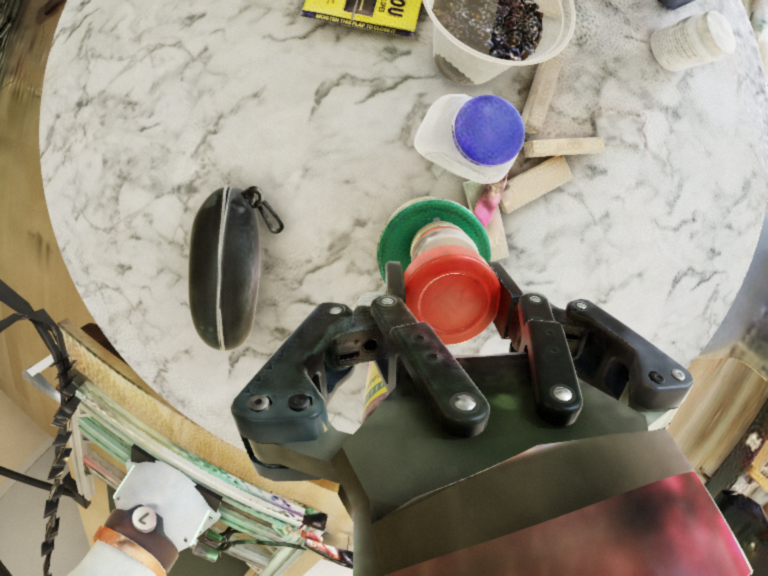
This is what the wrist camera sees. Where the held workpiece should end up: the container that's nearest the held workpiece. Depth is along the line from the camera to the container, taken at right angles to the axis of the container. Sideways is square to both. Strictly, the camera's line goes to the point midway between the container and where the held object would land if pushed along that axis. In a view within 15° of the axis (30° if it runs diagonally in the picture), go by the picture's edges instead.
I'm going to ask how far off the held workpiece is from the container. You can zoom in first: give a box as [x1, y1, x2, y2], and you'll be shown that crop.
[360, 170, 540, 350]
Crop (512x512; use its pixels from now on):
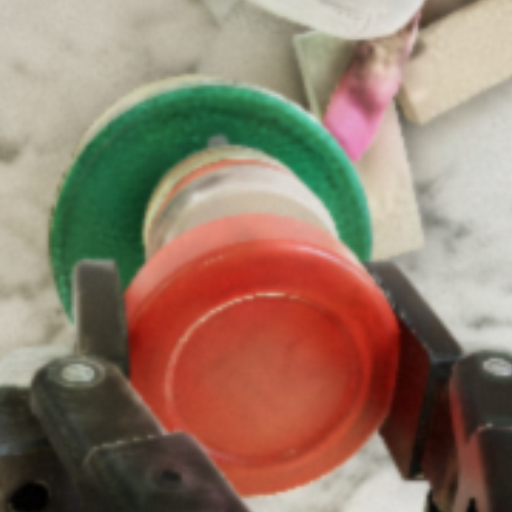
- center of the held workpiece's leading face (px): (248, 341)
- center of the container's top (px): (254, 282)
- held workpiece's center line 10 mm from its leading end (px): (259, 371)
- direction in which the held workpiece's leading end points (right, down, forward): [-0.01, -0.45, 0.89]
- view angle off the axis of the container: 17°
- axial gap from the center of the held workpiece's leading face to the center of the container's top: 53.9 mm
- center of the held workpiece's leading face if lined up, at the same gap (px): (299, 368)
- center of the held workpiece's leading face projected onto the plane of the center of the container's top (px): (215, 260)
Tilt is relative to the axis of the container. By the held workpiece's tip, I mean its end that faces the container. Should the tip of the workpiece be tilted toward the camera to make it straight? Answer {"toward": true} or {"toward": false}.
{"toward": false}
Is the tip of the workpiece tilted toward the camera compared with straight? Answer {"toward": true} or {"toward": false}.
{"toward": true}
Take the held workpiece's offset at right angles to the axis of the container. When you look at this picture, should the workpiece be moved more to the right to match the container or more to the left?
right
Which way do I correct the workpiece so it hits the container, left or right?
right
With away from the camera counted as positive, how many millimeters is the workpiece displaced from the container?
-8.1 mm
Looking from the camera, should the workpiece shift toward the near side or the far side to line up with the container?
Far side
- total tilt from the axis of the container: 9°
